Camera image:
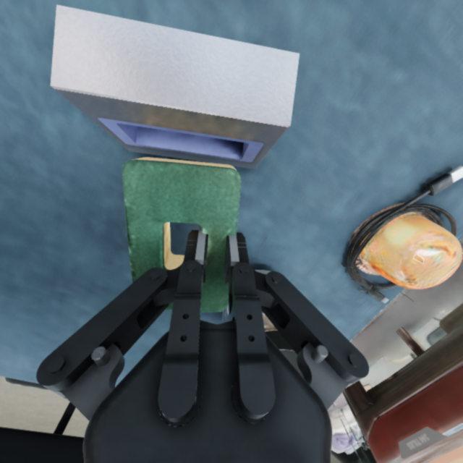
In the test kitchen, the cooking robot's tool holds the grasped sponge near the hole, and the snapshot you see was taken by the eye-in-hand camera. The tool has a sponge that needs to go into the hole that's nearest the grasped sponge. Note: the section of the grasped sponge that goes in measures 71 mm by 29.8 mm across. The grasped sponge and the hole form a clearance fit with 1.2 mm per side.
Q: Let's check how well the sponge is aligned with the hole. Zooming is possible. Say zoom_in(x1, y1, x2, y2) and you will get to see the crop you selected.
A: zoom_in(60, 50, 310, 300)
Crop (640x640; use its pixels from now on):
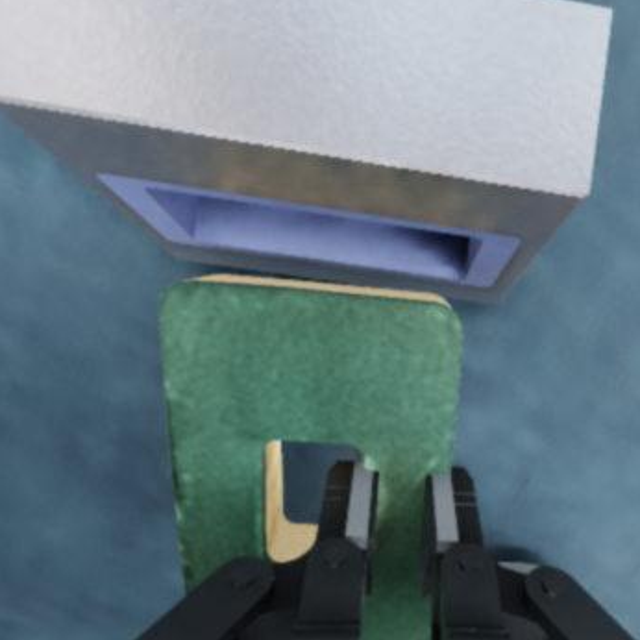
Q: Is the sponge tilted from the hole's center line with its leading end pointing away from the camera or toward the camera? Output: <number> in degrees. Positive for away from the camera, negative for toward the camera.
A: -18
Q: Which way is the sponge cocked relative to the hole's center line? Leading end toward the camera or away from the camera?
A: toward
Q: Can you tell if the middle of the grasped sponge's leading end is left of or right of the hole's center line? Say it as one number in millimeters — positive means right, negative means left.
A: 0.5
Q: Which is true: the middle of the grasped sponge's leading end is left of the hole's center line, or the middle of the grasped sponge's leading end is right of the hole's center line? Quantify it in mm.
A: right, 0.5 mm
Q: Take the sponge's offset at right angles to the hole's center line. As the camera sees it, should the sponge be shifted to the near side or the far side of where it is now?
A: the near side
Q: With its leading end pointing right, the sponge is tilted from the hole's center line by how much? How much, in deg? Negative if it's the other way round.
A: -5
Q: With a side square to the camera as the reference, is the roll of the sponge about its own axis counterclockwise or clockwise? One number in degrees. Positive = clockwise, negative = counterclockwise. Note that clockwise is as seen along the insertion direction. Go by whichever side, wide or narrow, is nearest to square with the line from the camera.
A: -7
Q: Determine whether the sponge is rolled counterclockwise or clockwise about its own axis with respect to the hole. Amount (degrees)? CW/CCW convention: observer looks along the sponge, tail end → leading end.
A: clockwise, 1°
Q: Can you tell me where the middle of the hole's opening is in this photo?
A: (326, 240)
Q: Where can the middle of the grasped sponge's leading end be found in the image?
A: (323, 286)
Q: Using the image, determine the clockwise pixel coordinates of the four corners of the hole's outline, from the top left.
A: (140, 185), (484, 238), (464, 280), (195, 241)
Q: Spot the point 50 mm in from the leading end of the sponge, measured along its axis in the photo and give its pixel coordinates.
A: (320, 469)
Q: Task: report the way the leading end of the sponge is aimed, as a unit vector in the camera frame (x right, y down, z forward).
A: [0.10, -0.93, -0.37]
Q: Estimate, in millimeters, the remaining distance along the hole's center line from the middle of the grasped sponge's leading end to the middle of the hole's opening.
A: 10.4 mm
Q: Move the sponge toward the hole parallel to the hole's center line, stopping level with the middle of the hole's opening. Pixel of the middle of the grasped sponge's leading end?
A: (327, 245)
